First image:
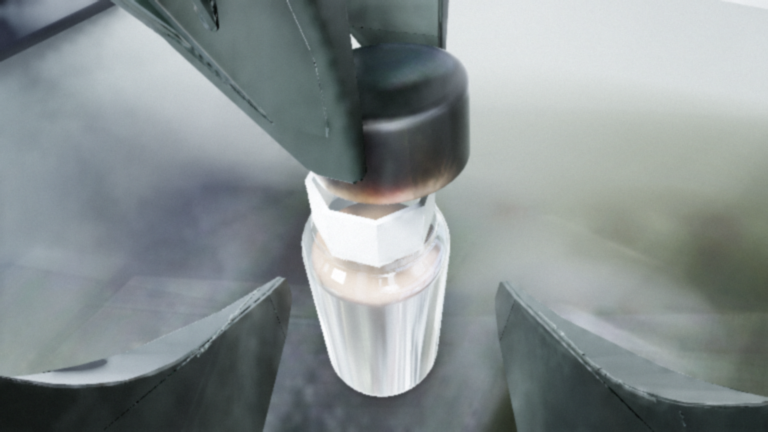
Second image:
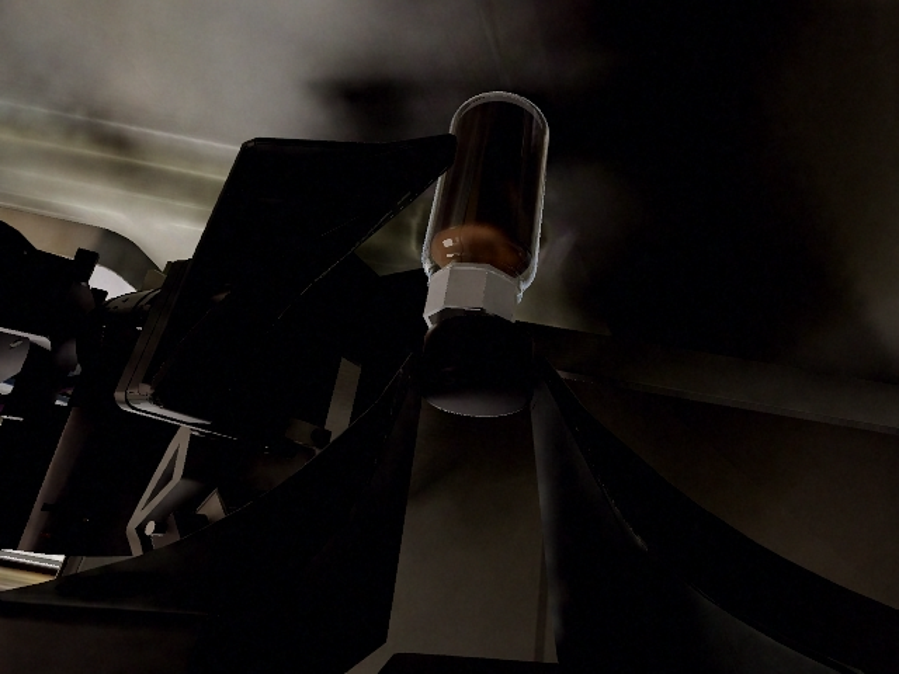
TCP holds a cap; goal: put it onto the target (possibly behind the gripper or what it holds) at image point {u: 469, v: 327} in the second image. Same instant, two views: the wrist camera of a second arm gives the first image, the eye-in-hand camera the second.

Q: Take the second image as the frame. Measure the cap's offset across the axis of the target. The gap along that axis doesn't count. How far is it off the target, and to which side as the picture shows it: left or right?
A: 4.1 mm to the right
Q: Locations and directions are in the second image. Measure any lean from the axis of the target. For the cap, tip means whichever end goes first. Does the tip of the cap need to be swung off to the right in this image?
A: Yes.
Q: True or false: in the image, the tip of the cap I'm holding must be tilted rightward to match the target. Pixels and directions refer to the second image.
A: True
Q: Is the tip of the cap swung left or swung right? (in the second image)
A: It's swung left.
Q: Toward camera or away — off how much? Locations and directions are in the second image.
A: 2.7 mm away from the camera.
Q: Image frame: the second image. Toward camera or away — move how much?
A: 2.7 mm toward the camera.
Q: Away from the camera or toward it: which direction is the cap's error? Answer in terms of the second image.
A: Away from the camera.
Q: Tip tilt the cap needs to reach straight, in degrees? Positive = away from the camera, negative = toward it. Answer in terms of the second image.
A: -8°
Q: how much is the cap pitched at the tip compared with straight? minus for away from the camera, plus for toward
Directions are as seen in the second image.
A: -8°
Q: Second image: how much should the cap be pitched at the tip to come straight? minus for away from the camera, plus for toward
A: +8°
